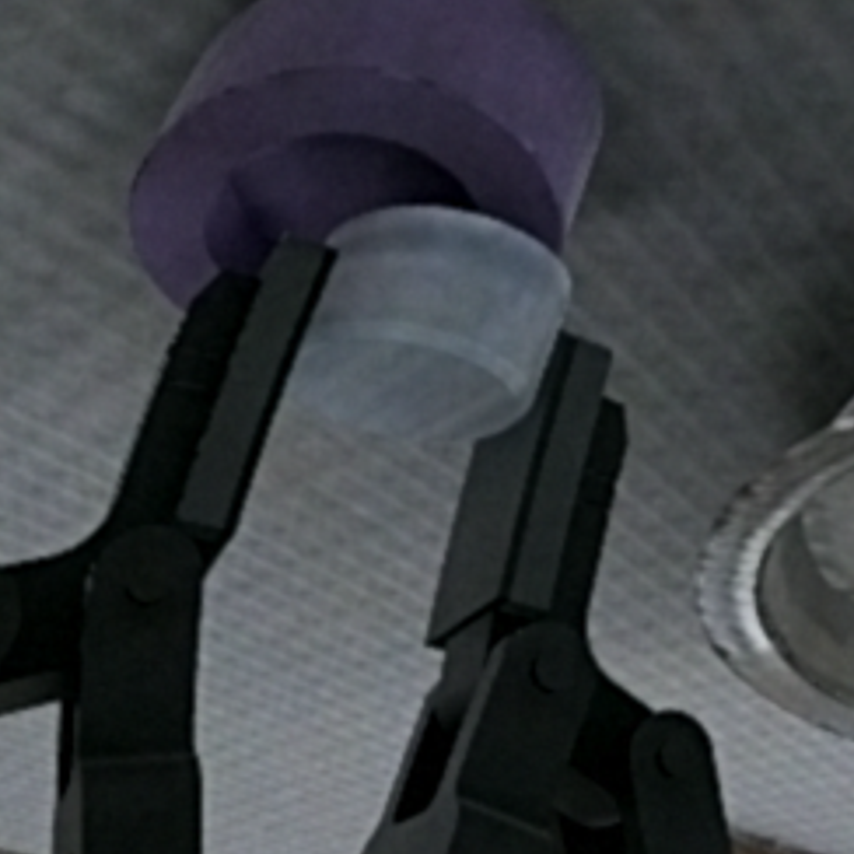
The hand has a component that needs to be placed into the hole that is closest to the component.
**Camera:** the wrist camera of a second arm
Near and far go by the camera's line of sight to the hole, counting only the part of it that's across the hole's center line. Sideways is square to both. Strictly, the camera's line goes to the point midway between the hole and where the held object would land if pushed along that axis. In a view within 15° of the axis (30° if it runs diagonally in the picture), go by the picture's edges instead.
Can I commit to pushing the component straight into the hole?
No. Tilt the component's back end 2° right and 13° toward the camera, pivoting on its leading end. Move the component 14.5 mm left. Then push it straight in.
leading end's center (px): [446, 274]
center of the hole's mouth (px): [340, 233]
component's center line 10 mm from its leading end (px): [418, 344]
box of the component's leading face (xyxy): [323, 207, 571, 332]
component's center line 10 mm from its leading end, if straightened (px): [425, 336]
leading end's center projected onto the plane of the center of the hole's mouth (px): [453, 254]
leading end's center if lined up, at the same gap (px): [331, 254]
